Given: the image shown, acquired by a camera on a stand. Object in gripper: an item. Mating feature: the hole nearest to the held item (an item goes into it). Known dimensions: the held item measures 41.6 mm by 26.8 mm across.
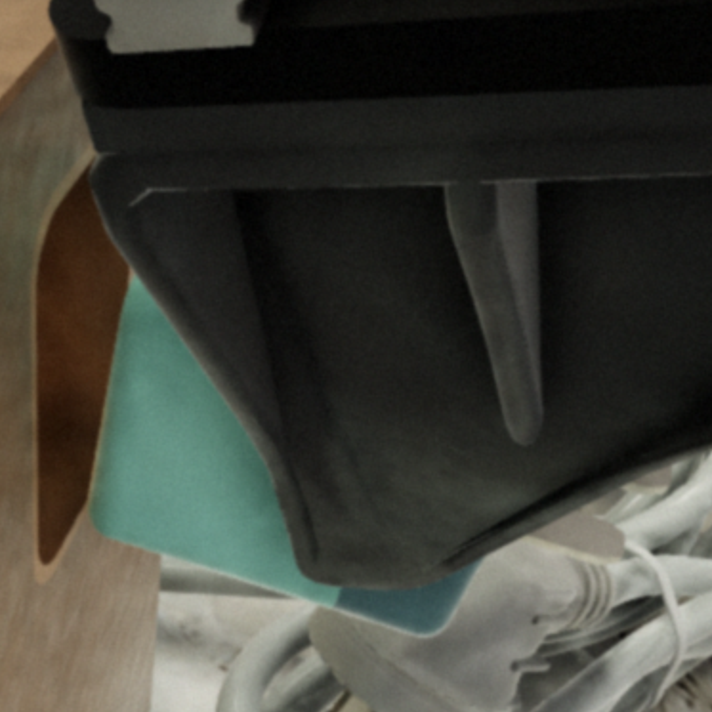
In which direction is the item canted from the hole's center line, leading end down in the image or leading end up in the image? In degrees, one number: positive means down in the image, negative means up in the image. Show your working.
Leading end at (127, 355)
50 mm back along its center line: (543, 483)
If it were straight, that would be at (561, 446)
The difference has a component of 40.9 px down in the image
At about 9.08 px/mm, that's 40.9 / 9.08 = 4.5 mm
Its back end leans asin(4.5 / 50) = 5° that way, so its leading end points up in the image
=> -5
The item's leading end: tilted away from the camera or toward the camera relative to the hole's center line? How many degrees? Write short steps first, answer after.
If it were straight, the item would be seen about 76° from end-on
It's seen about 84° from end-on
Its back end leans 84 - 76 = 8° away from the camera, so its leading end points toward the camera
=> toward, 8°
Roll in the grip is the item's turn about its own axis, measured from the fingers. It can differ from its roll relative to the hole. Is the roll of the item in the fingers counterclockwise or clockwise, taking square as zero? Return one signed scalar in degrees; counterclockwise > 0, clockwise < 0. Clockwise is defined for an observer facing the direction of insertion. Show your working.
Across its leading end, its midline runs from (106, 467) to (153, 219)
Square in the fingers, that would run from (110, 457) to (148, 230)
So it's rolled about 5° clockwise
=> -5
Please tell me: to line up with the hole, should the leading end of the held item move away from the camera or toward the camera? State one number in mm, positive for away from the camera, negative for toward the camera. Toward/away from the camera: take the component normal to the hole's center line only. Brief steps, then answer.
Leading end at (127, 355), hole at (85, 351)
Gap along the axis ≈ 4.4 mm
Pushed straight in, it lands at (92, 347)
Its miss has a component of 6.0 px away from the camera
Scale that way ≈ 2.25 px/mm
Offset = 6.0 / 2.25 = 2.7 mm
=> -2.7
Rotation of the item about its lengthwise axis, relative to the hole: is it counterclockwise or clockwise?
counterclockwise
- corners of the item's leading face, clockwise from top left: (184, 150), (134, 400), (76, 538), (119, 295)
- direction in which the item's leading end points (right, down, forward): [-0.95, -0.31, 0.08]
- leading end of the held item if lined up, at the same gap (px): (121, 359)
